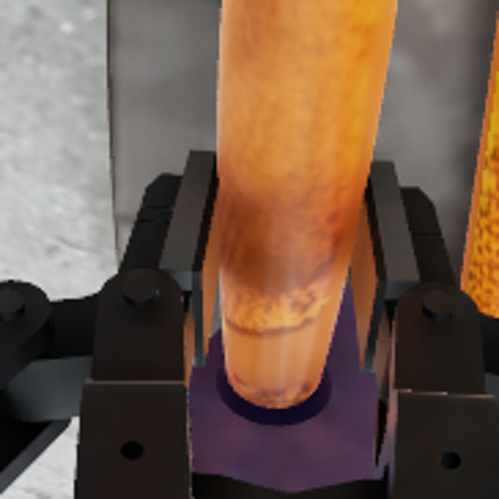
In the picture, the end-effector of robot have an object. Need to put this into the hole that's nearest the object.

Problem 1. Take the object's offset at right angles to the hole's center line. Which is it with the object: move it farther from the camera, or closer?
Move it closer to the camera, 2.0 mm.
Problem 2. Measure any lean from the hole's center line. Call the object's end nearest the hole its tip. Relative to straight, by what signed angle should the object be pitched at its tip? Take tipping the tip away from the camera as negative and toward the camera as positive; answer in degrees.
+9°
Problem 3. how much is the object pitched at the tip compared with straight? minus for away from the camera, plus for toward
-9°
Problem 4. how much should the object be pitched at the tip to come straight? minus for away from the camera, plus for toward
+9°
